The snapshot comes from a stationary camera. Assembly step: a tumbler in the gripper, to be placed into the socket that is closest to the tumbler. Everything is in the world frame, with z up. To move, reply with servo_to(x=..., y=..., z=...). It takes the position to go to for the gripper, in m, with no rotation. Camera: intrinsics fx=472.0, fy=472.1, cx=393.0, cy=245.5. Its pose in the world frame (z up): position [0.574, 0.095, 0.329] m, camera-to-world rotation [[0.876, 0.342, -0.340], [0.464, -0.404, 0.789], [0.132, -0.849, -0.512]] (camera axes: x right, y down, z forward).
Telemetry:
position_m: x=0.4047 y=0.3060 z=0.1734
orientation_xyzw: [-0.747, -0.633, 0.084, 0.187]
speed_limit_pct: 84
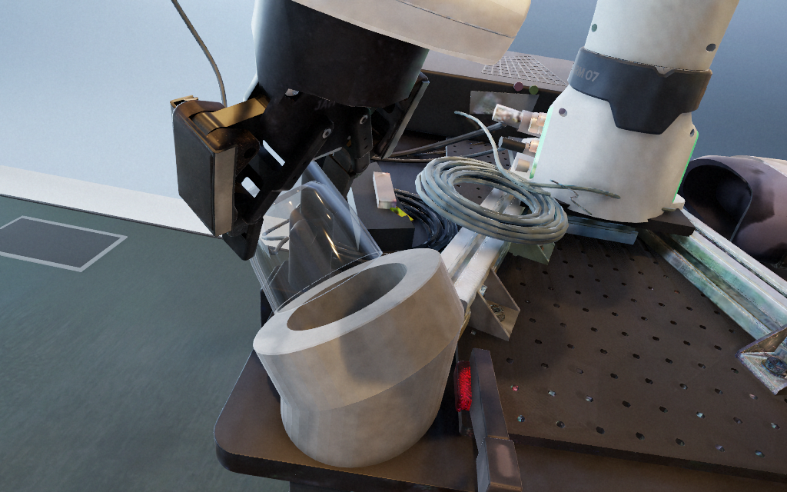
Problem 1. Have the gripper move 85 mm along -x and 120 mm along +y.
servo_to(x=0.3197, y=0.4260, z=0.1734)
